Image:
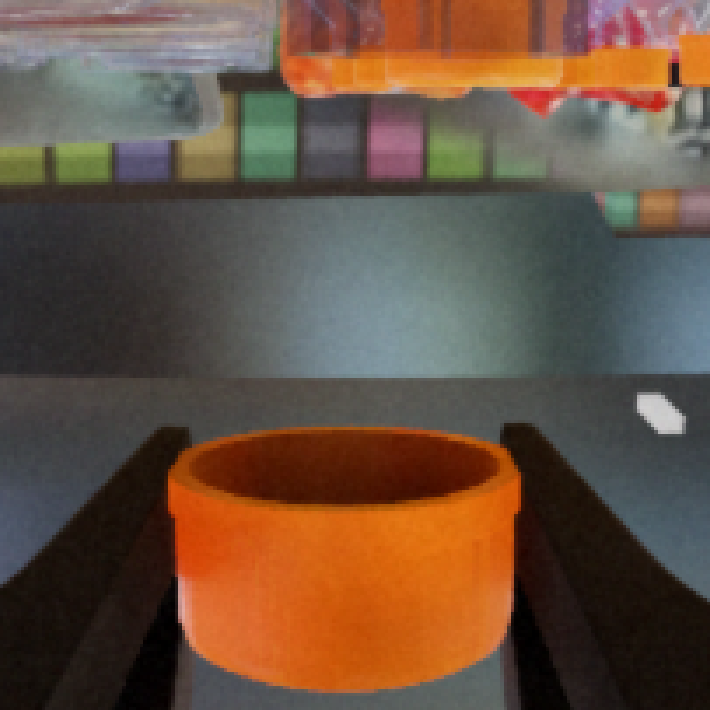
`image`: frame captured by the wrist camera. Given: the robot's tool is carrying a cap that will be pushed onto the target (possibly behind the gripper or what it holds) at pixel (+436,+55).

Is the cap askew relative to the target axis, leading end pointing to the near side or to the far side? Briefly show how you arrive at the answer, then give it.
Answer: If it were straight, the cap would be seen about 108° from end-on
It's seen about 104° from end-on
Its tail end leans 108 - 104 = 4° to the near side, so its leading end points to the far side
So: Far side
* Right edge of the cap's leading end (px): (521, 462)
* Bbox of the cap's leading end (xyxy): [166, 426, 522, 512]
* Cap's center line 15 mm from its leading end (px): (345, 620)
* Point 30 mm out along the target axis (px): (434, 393)
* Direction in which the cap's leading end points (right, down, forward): [-0.01, -1.00, -0.07]
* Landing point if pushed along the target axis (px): (343, 54)
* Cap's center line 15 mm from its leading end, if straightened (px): (344, 615)
